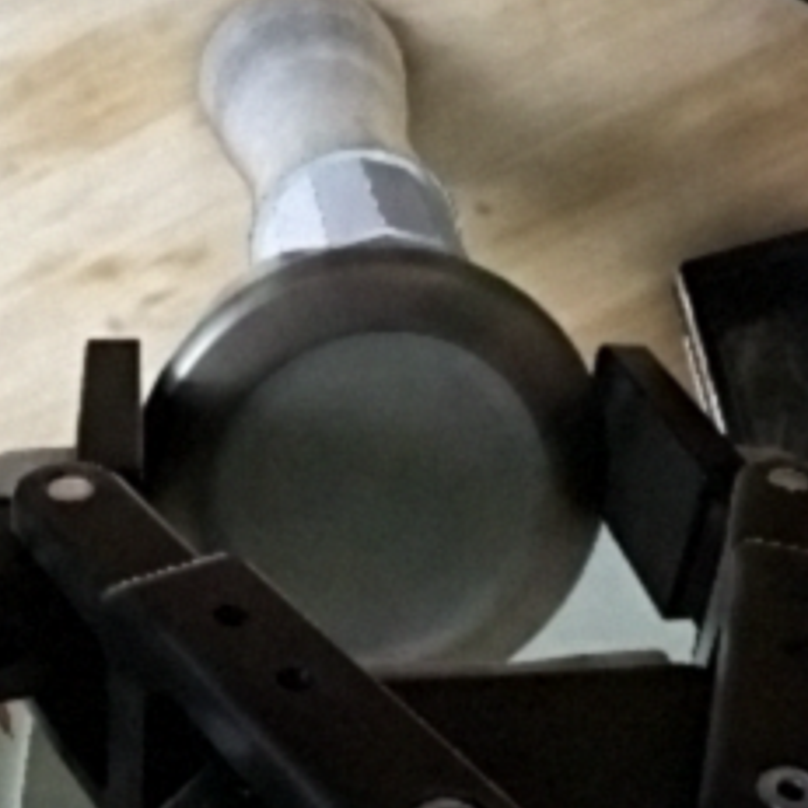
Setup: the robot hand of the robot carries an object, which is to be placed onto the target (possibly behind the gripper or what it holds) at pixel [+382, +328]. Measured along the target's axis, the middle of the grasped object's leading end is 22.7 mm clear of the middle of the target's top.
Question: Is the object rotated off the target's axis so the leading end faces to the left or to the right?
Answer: left
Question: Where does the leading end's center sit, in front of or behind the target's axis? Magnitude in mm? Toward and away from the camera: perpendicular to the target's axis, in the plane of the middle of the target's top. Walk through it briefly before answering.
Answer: Leading end at [317, 381], target at [382, 328]
Gap along the axis ≈ 22.7 mm
Pushed straight on, it lands at [305, 322]
Its miss has a component of 25.6 px toward the viewer
Scale that way ≈ 4.57 px/mm
Offset = 25.6 / 4.57 = 5.6 mm
So: in front, 5.6 mm
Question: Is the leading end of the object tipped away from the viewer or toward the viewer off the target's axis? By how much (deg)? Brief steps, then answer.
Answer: If it were straight, the object would be seen about 30° from end-on
It's seen about 16° from end-on
Its back end leans 30 - 16 = 14° toward the viewer, so its leading end points away from the viewer
So: away, 14°
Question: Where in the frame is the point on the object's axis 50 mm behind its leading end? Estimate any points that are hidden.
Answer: [363, 470]
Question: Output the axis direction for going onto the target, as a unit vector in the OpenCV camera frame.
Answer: [0.03, -0.45, 0.89]
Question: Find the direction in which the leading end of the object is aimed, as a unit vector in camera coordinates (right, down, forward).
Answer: [0.01, -0.20, 0.98]
